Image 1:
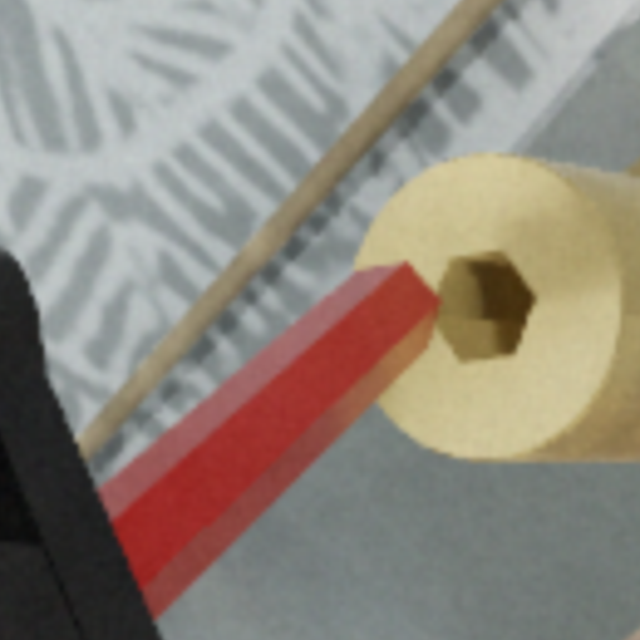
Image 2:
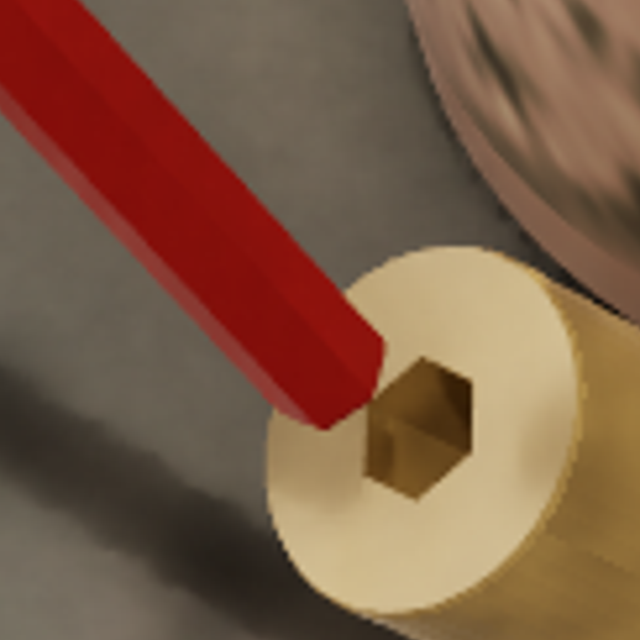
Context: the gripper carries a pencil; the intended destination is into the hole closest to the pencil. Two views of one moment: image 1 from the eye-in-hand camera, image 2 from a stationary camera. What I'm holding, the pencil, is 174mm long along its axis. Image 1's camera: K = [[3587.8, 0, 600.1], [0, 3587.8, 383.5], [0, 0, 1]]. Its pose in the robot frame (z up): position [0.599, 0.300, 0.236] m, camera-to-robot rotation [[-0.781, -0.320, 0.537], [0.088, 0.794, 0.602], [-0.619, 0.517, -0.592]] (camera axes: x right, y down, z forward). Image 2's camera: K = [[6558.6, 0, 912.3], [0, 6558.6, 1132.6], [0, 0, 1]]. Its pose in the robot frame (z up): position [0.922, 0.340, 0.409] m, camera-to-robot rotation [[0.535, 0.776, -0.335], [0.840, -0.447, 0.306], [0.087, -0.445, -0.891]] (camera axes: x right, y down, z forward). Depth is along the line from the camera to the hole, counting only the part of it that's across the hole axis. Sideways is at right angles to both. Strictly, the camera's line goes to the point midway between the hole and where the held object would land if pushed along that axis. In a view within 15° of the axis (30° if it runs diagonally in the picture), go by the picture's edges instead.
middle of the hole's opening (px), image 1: (482, 306)
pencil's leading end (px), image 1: (395, 306)
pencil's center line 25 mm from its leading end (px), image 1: (297, 396)
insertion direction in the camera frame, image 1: [0.42, 0.02, 0.91]
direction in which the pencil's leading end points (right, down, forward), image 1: [0.19, -0.25, 0.95]
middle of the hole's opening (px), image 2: (418, 428)
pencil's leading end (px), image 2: (340, 385)
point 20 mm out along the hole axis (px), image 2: (210, 324)
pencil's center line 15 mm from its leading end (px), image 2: (190, 221)
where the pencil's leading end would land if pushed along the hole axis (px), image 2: (441, 436)
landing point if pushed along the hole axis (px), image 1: (460, 312)
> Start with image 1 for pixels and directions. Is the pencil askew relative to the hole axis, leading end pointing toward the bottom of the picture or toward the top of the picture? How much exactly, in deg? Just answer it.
14.4 degrees up
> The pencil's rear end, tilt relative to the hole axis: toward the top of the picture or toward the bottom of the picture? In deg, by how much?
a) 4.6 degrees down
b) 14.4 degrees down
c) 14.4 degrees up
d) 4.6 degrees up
b
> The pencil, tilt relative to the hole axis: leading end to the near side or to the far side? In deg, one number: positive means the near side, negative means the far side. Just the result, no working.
-14.6
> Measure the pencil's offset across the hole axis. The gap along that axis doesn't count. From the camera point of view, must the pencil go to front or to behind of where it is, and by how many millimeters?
To front, 1.8 mm
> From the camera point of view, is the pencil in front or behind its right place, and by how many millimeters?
Behind, 1.8 mm
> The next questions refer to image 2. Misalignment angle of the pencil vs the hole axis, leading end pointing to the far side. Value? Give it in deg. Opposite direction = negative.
-11.4
